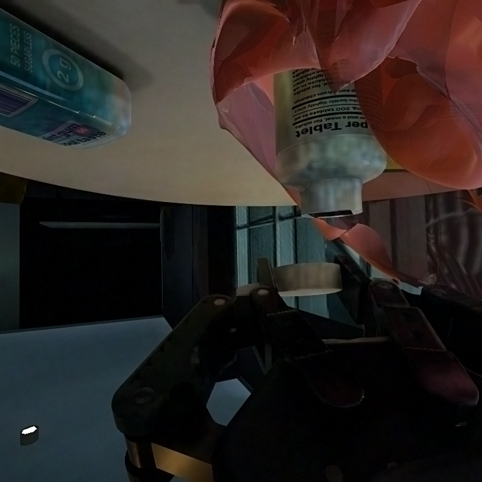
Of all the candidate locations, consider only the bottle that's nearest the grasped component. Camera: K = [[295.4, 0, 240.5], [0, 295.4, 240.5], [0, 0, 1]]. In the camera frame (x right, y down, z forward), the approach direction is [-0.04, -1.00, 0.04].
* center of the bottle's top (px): [330, 214]
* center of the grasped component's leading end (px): [302, 269]
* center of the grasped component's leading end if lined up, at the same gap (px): [333, 269]
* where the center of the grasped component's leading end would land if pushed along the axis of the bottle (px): [300, 217]
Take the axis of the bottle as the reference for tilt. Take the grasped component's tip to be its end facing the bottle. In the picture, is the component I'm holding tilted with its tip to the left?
Yes
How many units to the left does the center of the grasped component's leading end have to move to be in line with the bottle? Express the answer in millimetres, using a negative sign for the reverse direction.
-16.1
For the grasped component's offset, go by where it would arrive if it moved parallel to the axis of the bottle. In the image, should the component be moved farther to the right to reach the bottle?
Yes
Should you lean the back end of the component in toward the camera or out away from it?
away
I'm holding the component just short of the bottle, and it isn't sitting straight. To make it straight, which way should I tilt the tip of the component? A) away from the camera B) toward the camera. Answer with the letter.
B
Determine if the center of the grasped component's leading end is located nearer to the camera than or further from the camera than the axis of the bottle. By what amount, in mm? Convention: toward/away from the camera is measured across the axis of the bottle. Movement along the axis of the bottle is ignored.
Hard to tell from this view: somewhere between 0.0 mm and 18.0 mm further. I'd look again from closer, or from another side.
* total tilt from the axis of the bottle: 13°
